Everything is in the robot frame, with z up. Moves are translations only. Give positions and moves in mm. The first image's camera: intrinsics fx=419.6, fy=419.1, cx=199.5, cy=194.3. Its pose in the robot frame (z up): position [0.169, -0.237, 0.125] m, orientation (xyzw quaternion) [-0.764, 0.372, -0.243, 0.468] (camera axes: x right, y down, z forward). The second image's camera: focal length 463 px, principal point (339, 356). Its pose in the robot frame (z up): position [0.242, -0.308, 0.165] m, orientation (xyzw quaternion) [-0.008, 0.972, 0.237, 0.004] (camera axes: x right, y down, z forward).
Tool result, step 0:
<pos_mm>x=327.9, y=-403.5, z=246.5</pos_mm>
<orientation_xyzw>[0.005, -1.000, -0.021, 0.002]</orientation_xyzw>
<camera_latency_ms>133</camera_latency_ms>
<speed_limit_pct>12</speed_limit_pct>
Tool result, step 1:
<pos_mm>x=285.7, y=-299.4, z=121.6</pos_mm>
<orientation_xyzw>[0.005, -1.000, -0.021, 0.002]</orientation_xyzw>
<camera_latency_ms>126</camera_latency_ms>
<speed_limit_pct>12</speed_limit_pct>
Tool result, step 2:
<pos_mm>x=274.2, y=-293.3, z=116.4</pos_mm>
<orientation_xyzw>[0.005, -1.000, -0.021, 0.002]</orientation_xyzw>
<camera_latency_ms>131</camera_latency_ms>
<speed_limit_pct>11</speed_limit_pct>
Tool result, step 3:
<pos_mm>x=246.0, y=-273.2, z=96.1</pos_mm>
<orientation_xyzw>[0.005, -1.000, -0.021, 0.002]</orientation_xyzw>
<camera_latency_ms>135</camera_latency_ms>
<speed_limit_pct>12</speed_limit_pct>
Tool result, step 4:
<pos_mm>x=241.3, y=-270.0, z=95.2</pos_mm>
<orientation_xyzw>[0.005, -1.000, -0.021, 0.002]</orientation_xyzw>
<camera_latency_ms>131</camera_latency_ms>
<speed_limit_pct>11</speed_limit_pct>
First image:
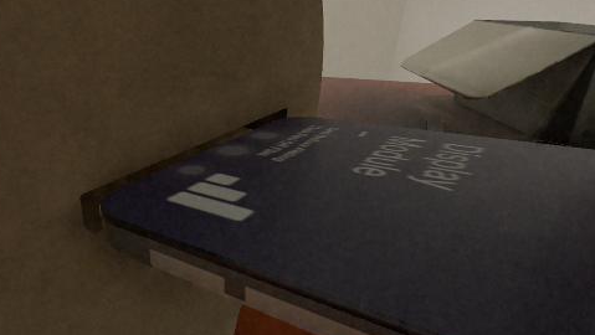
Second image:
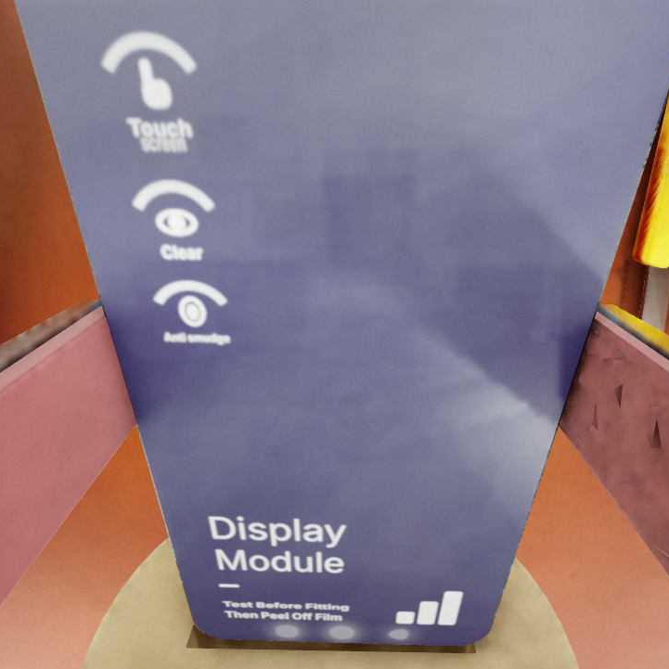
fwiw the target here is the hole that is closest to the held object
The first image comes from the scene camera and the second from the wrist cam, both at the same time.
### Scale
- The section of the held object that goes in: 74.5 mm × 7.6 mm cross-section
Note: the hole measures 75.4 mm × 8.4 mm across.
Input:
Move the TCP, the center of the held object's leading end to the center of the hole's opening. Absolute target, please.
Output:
x=243.9, y=-267.8, z=95.2
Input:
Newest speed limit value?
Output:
11%
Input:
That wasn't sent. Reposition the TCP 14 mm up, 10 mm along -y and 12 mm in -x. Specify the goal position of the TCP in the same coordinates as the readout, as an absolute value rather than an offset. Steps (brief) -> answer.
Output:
Now at x=241.3, y=-270.0, z=95.2
Move by x=-12.0, y=-10.0, z=14.0
x: 241.3 - 12.0 = 229.3
y: -270.0 - 10.0 = -280.0
z: 95.2 + 14.0 = 109.2
Answer: x=229.3, y=-280.0, z=109.2
